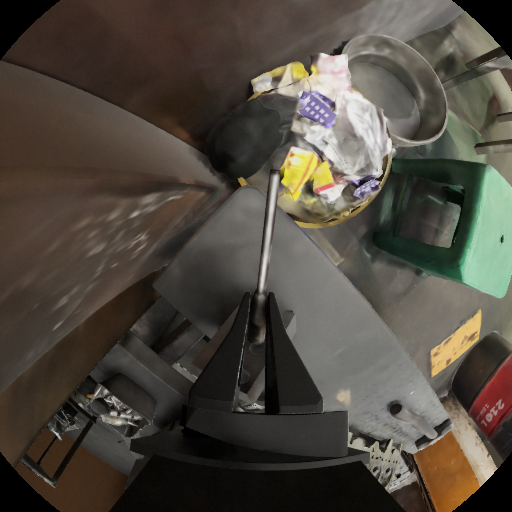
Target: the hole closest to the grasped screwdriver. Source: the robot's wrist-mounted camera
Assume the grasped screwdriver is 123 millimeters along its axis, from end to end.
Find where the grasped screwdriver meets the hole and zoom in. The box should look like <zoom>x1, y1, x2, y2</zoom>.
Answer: <zoom>190, 270, 290, 370</zoom>
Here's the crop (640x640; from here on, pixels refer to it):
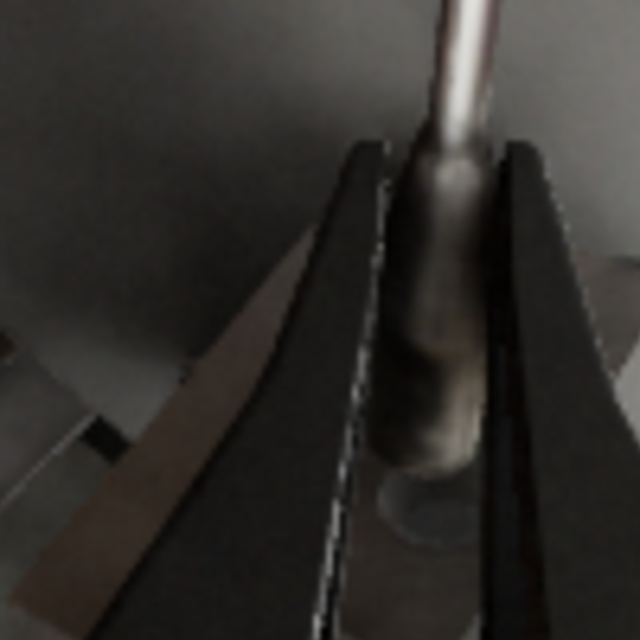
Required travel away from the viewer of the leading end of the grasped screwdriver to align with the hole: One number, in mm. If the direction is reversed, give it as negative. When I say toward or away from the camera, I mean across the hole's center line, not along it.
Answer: -4.0
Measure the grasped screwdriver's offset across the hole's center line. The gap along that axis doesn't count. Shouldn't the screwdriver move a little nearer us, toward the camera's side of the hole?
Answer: Yes
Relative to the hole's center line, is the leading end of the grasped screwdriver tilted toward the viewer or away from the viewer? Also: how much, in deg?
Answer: 1° toward
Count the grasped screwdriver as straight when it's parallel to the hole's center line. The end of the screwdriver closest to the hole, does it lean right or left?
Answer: It leans left.
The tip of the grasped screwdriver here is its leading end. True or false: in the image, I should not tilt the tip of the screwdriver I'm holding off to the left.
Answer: True
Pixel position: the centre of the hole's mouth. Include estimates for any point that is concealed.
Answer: [437, 500]
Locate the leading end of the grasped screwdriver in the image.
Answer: [416, 436]
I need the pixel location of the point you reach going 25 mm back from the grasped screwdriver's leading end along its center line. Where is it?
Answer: [435, 295]
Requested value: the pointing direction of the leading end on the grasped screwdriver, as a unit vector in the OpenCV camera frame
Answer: [-0.09, 0.86, 0.50]
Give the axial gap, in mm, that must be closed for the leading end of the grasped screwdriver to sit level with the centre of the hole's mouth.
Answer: 9.1 mm
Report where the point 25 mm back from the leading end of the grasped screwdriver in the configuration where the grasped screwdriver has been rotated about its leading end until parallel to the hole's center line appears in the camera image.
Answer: [380, 307]
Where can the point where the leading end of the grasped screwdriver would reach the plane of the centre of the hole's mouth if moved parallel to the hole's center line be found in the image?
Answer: [427, 476]
